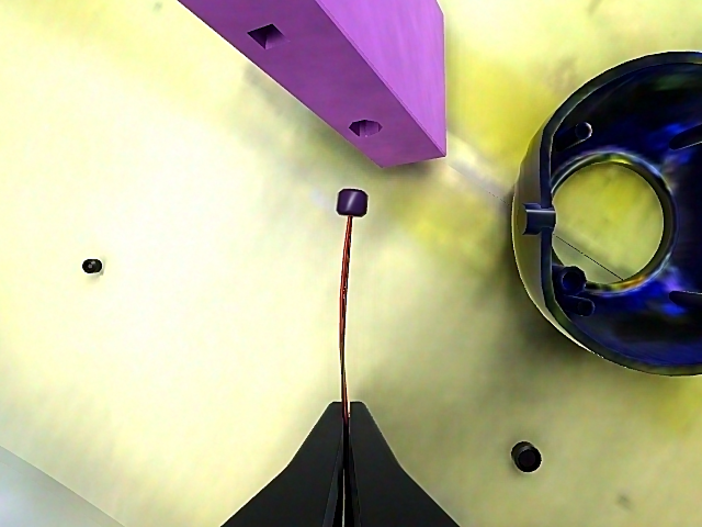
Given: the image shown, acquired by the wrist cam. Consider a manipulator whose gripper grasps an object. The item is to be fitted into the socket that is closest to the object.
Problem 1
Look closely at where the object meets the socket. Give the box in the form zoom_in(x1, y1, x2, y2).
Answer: zoom_in(220, 50, 480, 310)
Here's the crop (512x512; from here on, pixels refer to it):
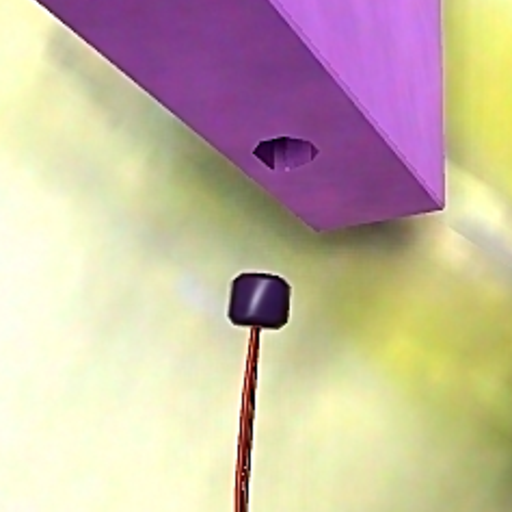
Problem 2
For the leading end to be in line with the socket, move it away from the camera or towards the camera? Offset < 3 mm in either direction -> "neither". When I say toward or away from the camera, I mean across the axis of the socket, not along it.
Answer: neither
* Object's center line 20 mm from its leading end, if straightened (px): (257, 468)
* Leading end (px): (260, 276)
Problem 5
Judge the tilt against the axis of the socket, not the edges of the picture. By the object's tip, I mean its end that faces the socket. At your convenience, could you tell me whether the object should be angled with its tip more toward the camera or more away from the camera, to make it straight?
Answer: Away
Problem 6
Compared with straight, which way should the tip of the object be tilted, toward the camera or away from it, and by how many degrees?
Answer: Away from the camera, 10°
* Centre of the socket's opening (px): (287, 153)
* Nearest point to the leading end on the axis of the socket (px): (286, 278)
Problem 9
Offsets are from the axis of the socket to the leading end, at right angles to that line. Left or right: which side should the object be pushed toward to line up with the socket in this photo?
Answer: right
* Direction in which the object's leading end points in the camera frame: [0.07, -1.00, 0.00]
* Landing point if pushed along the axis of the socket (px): (262, 150)
